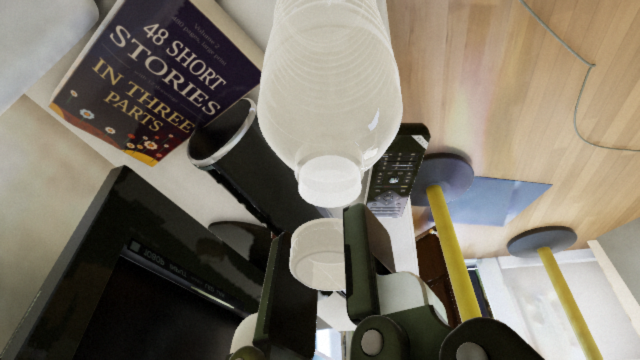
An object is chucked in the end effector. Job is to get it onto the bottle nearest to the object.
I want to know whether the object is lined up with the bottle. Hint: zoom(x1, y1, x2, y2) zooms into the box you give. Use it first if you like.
zoom(240, 120, 430, 310)
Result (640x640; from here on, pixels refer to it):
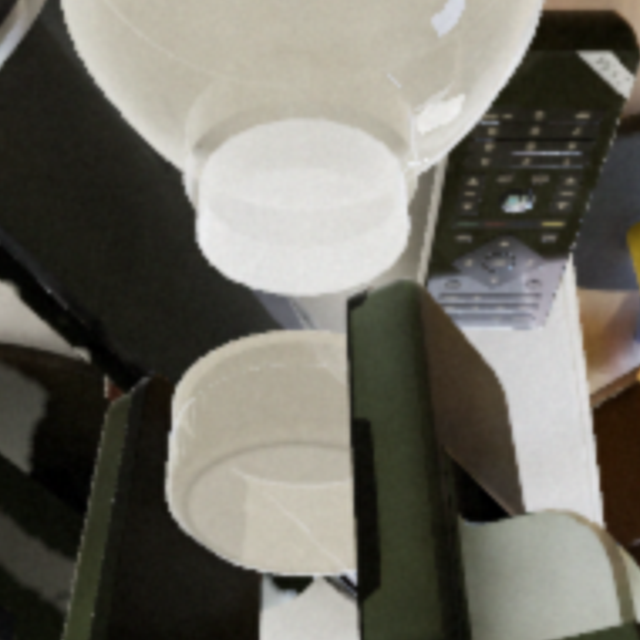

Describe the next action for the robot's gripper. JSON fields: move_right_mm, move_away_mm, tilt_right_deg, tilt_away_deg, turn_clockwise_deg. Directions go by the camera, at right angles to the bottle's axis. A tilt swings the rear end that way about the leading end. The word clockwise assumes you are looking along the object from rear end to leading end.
{"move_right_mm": 0.1, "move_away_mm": -14.2, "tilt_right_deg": 1, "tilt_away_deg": 9, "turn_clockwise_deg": 0}

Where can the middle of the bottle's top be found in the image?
(302, 237)

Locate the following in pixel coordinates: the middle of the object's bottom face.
(303, 416)

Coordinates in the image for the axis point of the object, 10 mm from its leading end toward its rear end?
(302, 499)

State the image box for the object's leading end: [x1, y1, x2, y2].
[172, 328, 435, 489]

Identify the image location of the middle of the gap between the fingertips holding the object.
(302, 383)

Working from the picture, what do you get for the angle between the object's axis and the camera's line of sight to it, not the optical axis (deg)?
53.5

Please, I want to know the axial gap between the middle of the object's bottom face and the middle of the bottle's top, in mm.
13.1

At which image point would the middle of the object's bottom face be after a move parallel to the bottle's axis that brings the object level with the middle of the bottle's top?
(302, 312)
